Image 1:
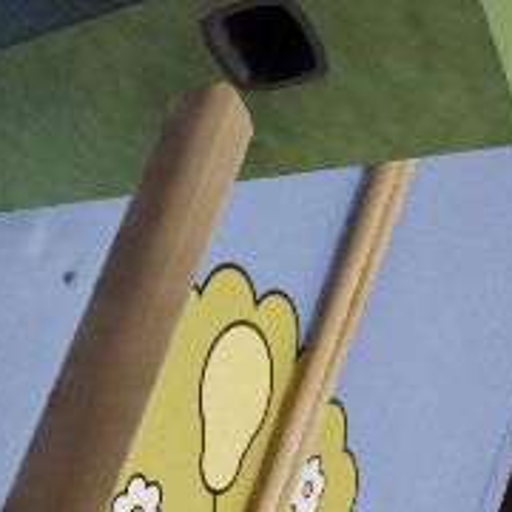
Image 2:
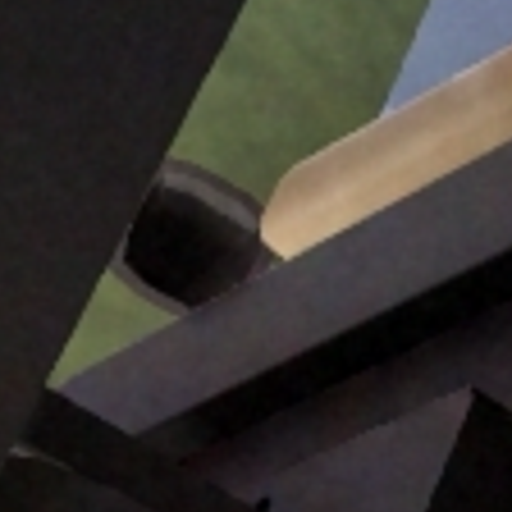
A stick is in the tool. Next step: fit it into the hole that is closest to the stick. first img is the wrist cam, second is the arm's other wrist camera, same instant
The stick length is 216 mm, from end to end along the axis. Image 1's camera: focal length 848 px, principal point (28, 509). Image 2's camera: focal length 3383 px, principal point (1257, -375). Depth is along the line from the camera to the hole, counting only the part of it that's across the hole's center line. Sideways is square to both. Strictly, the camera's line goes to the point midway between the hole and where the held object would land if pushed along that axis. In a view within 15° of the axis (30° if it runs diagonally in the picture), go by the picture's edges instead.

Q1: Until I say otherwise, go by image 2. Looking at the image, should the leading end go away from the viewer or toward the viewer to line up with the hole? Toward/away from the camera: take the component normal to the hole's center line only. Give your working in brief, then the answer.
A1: Image 2: leading end at (303, 225), hole at (194, 243)
Image 1: leading end at (215, 107), hole at (263, 47)
Let g be the gap along the axis, d the offset away from image 2's camera, and s the offset downward in image 2
s ≈ 3.6 mm
In image 2 it looks 6.0 mm out along the axis: 0.54 g + 0.84 d - 0.01 s = 6.0
In image 1 it looks 5.5 mm out along the axis: 0.77 g + 0.2 d - 0.61 s = 5.5
Solving: g = 9.8 mm, d = 0.9 mm
Answer: toward
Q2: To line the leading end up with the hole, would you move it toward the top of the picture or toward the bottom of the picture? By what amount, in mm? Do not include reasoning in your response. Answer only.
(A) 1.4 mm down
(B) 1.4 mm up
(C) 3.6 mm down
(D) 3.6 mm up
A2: D
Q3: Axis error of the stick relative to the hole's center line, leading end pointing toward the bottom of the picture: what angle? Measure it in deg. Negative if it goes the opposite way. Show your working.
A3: Leading end at (303, 225)
10 mm back along its center line: (379, 184)
If it were straight, that would be at (374, 169)
The difference has a component of 14.7 px toward the bottom of the picture
At about 15.46 px/mm, that's 14.7 / 15.46 = 1.0 mm
Its back end leans asin(1.0 / 10) = 6° that way, so its leading end points toward the top of the picture
Answer: -6
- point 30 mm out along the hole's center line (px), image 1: (150, 326)
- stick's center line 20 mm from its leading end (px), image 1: (141, 293)
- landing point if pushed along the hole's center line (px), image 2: (236, 277)
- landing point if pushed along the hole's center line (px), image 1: (253, 15)
